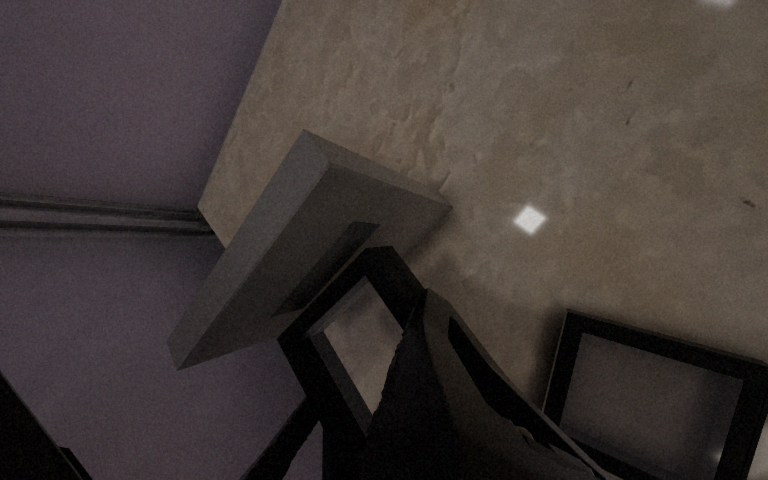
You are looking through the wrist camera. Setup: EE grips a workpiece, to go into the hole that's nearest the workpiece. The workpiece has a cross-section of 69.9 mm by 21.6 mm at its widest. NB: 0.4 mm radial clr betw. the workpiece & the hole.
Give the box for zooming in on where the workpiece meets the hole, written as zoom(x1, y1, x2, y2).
zoom(180, 80, 460, 360)
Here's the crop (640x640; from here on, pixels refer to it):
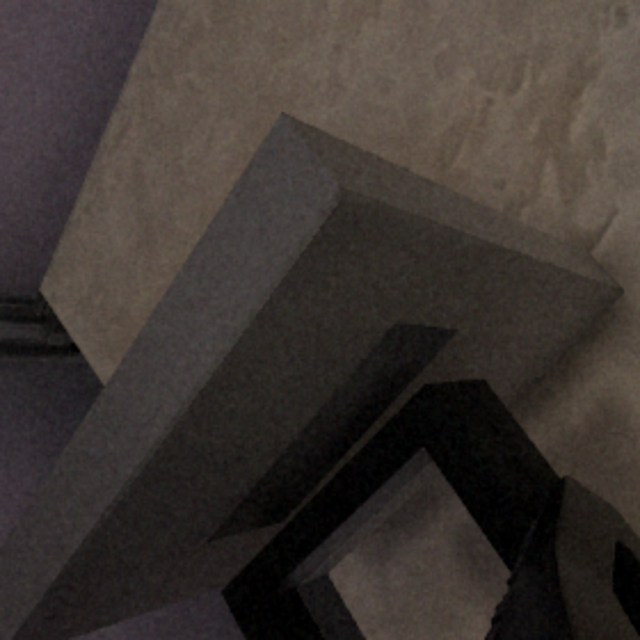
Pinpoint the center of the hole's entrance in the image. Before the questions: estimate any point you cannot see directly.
(329, 439)
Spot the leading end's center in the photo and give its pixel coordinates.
(347, 487)
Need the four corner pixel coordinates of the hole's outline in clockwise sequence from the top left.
(394, 322), (459, 329), (282, 522), (205, 543)
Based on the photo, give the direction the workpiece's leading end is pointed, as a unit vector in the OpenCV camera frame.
[-0.57, -0.76, 0.31]
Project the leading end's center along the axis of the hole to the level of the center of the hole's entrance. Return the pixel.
(318, 440)
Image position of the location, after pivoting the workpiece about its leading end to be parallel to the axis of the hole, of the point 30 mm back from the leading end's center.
(427, 615)
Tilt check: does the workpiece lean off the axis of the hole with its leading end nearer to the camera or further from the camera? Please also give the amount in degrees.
Nearer, 3°
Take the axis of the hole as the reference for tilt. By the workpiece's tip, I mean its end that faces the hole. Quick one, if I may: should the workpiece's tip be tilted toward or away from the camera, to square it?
Away
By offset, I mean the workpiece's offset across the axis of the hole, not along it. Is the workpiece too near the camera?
Yes
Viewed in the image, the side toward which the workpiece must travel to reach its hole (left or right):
Right
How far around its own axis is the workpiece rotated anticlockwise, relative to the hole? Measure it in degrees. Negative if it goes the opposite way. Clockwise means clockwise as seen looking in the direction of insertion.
0
